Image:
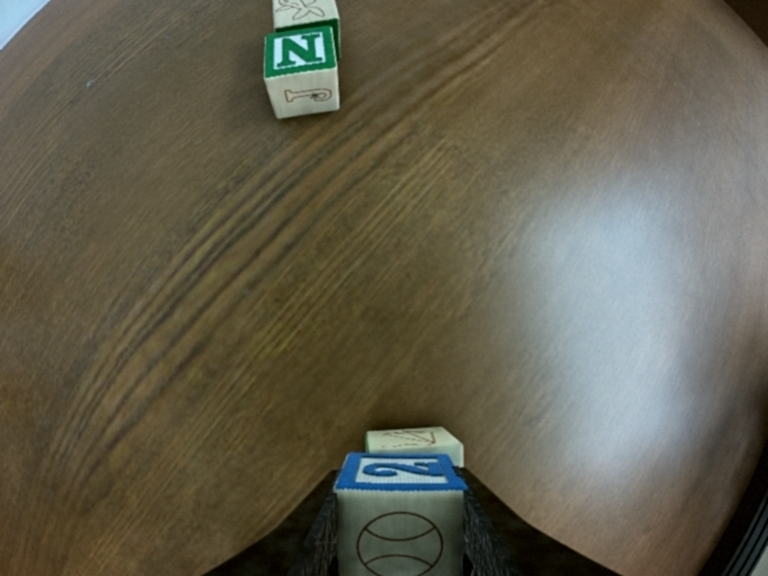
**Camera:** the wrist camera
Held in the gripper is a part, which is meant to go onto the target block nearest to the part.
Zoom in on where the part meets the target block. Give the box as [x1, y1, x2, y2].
[280, 326, 530, 576]
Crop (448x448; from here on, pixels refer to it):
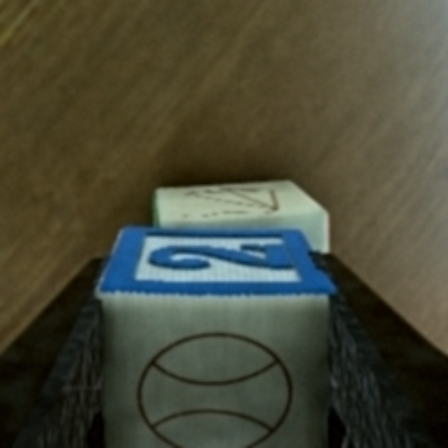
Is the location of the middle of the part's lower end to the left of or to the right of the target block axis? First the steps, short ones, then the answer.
Leading end at x=210, y=309, target block at x=247, y=299
Gap along the axis ≈ 2.8 mm
Pushed straight on, it lands at x=208, y=303
Its miss has a component of 37.7 px to the left
Scale that way ≈ 5.83 px/mm
Offset = 37.7 / 5.83 = 6.5 mm
Answer: Left
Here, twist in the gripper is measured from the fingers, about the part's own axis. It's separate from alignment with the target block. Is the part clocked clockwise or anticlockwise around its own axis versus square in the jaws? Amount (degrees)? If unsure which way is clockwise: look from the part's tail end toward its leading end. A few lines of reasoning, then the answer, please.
Across its leading end, its midline runs from x=120, y=306 to x=300, y=308
Square in the fingers, that would run from x=120, y=308 to x=300, y=305
So it's rolled about 2° clockwise
Answer: Clockwise, 2°
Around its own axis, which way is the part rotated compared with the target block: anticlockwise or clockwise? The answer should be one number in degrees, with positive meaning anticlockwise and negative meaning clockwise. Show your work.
Across its leading end, its midline runs from x=120, y=306 to x=300, y=308
Matched to the target block, that would run from x=120, y=310 to x=300, y=303
So it's rolled about 3° clockwise
Answer: -3
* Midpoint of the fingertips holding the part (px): x=212, y=287
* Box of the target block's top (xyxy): [155, 210, 331, 378]
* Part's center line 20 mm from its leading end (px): x=213, y=362
